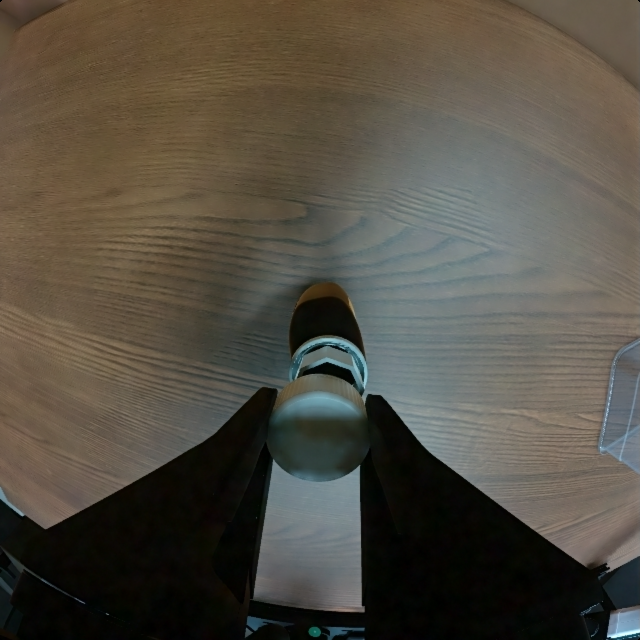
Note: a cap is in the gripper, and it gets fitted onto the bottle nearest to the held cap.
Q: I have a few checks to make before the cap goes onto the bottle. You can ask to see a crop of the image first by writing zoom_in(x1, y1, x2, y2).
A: zoom_in(240, 320, 410, 490)
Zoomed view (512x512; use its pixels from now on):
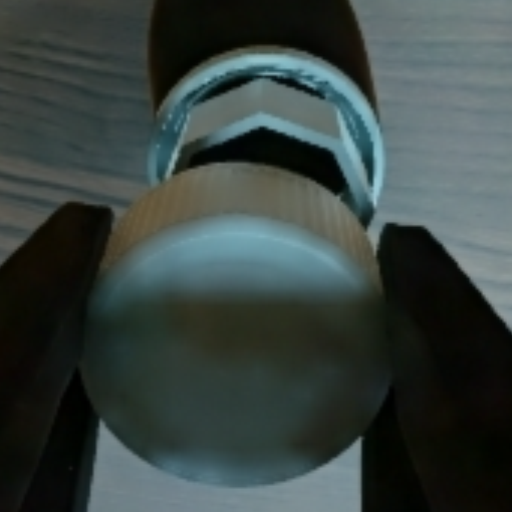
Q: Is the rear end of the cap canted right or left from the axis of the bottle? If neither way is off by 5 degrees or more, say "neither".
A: neither
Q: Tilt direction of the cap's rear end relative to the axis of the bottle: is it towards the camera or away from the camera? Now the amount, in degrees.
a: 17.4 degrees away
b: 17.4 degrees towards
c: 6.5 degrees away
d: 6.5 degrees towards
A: d
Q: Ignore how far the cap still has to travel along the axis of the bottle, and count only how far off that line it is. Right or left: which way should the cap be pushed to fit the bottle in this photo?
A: It should be pushed to the right.
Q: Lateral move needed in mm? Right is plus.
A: 2.4 mm
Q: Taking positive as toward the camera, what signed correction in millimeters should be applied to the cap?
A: +5.3 mm
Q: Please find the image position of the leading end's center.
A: (239,295)
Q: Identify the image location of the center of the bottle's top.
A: (264,215)
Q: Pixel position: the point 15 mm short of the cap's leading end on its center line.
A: (235,363)
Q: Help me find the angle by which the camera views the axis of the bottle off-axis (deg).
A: 26.3 degrees
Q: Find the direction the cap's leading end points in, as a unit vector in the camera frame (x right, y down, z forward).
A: [0.02, -0.11, 0.99]
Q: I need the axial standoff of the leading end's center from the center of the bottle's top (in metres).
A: 0.0087 m
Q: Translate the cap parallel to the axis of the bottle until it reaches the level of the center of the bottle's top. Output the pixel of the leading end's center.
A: (241,256)
